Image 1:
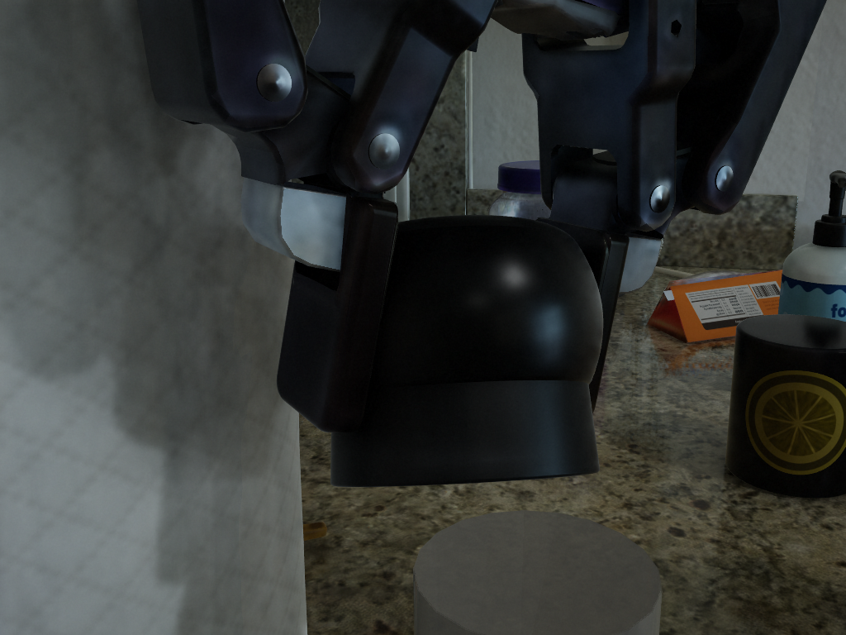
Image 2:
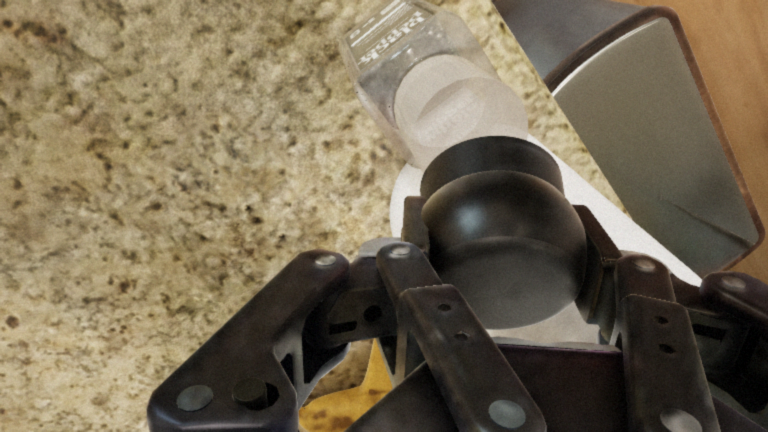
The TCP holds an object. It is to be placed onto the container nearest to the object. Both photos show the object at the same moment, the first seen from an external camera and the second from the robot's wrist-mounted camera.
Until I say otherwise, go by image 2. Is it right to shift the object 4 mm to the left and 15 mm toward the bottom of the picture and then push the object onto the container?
No. That move goes the wrong way. Swing the object's back end 12° to the right and 21° toward the top of the picture, pivoting on its leading end. Shift the object 4 mm to the left and 15 mm toward the top of the picture. Then push it straight on.
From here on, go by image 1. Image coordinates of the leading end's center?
(464, 478)
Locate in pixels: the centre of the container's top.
(535, 568)
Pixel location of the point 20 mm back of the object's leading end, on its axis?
(458, 367)
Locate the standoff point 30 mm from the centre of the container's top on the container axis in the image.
(539, 404)
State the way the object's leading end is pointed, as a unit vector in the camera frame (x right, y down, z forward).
[0.05, 0.99, -0.16]
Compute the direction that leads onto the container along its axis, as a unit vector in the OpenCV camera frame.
[0.01, 0.97, 0.26]
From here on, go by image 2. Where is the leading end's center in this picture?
(489, 189)
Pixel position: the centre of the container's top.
(471, 137)
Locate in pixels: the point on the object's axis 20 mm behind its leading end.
(493, 233)
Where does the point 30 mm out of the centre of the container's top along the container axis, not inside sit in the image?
(500, 169)
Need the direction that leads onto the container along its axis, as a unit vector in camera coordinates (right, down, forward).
[-0.14, -0.45, 0.88]
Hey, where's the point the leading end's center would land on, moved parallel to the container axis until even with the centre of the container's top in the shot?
(478, 175)
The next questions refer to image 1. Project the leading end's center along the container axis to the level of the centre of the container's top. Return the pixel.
(464, 540)
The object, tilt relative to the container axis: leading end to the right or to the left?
Right
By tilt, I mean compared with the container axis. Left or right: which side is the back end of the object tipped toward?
Left
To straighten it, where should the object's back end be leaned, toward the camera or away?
It should be leaned toward the camera.
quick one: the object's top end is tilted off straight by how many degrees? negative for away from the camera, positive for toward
-24°
